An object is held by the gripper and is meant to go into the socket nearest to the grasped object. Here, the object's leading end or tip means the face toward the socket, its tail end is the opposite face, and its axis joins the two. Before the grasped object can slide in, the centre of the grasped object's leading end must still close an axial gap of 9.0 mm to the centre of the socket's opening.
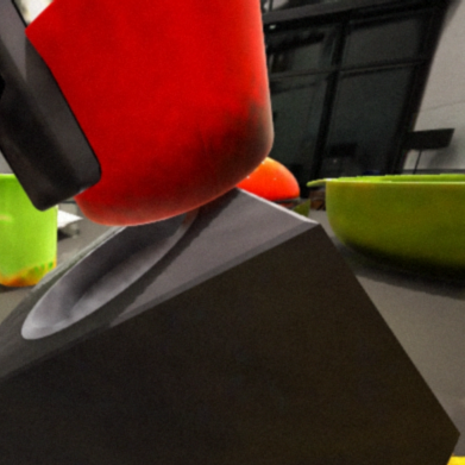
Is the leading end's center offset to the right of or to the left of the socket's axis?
Right
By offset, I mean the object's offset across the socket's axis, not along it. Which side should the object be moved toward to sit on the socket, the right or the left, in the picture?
left
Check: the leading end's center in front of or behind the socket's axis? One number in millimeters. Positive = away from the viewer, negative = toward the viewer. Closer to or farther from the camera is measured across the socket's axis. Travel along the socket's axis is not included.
4.9
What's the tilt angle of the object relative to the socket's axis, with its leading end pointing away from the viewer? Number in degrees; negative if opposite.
18.7
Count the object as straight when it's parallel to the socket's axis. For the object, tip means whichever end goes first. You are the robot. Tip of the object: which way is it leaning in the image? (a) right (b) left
b
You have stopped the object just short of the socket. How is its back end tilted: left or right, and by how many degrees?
Right, 9.9°
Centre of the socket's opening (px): [104, 260]
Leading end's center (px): [165, 176]
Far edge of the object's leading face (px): [143, 160]
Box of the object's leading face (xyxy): [88, 131, 272, 230]
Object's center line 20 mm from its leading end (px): [140, 111]
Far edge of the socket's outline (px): [106, 241]
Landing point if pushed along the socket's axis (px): [182, 200]
